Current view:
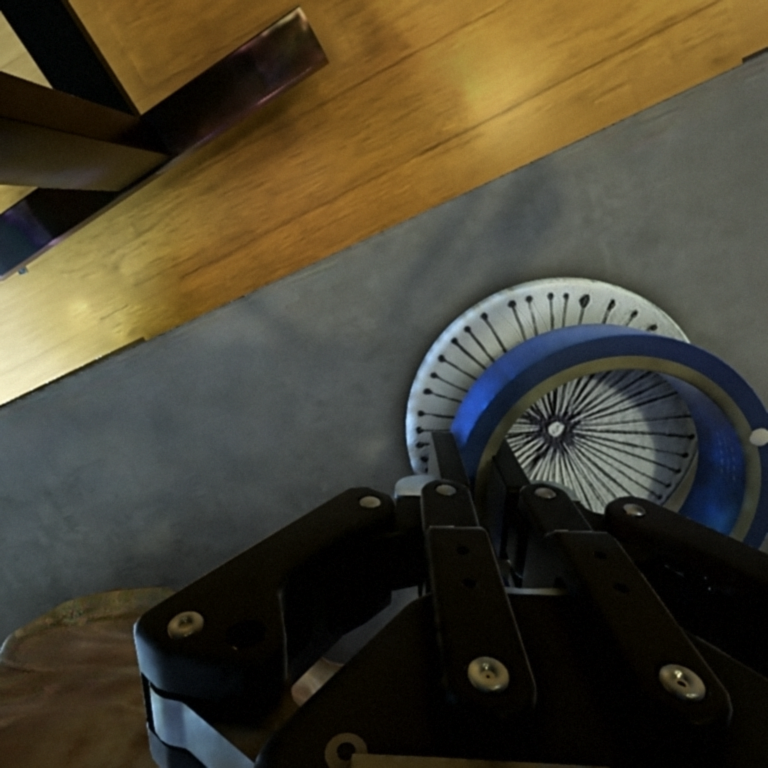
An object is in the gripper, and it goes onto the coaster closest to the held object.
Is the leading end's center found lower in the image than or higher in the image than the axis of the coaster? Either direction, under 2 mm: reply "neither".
lower
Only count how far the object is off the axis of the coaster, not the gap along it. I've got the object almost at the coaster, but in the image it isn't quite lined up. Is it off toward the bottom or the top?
bottom
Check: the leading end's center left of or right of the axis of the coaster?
right
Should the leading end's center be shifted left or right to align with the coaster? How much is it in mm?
left, 8.1 mm
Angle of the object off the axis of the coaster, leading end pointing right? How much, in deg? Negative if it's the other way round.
-1
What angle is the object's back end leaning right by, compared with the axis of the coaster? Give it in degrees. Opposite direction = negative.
1
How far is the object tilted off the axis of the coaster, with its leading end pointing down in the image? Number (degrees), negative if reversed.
6
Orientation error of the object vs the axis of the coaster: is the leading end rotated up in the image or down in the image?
down
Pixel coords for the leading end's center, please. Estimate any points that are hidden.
(585, 463)
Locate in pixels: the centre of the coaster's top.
(555, 430)
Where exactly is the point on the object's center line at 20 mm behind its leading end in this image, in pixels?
(610, 487)
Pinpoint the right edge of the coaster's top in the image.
(707, 432)
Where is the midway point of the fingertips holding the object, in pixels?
(464, 462)
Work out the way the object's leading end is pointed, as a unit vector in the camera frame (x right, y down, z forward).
[0.01, -0.21, 0.98]
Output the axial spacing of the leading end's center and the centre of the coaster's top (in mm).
9.2 mm
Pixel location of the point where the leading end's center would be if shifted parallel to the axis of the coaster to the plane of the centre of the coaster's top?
(576, 451)
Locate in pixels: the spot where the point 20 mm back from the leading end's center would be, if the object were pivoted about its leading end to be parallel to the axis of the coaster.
(607, 493)
